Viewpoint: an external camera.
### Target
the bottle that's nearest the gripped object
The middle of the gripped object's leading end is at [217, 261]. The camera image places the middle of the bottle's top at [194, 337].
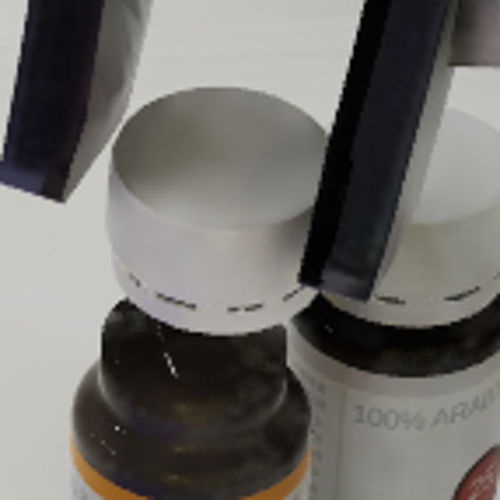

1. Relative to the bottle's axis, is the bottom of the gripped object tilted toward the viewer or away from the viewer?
away
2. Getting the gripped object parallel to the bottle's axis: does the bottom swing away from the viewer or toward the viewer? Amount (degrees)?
toward, 4°
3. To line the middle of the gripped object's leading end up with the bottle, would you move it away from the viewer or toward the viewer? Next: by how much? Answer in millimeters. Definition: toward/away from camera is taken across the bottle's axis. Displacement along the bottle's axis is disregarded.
toward, 1 mm
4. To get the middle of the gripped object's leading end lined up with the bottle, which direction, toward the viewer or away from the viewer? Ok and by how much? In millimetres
toward, 1 mm
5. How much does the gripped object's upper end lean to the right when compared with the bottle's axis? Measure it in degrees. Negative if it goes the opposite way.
+1
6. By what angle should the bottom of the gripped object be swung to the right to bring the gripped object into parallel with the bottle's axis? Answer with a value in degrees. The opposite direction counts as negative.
+1
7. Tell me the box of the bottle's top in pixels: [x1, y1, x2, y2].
[102, 280, 286, 397]
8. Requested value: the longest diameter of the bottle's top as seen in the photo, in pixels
186 px
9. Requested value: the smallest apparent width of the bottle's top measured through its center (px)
117 px
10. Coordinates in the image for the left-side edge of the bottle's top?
[100, 333]
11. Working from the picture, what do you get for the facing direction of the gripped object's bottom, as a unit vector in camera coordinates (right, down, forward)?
[-0.01, 0.76, 0.65]
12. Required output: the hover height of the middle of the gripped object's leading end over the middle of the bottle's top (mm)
9 mm
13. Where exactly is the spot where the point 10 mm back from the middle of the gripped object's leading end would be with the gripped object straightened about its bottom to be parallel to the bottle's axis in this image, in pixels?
[221, 178]
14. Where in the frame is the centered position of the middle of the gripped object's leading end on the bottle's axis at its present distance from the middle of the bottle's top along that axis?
[197, 268]
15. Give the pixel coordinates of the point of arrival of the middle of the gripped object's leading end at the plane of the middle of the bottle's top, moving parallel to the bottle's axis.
[214, 330]
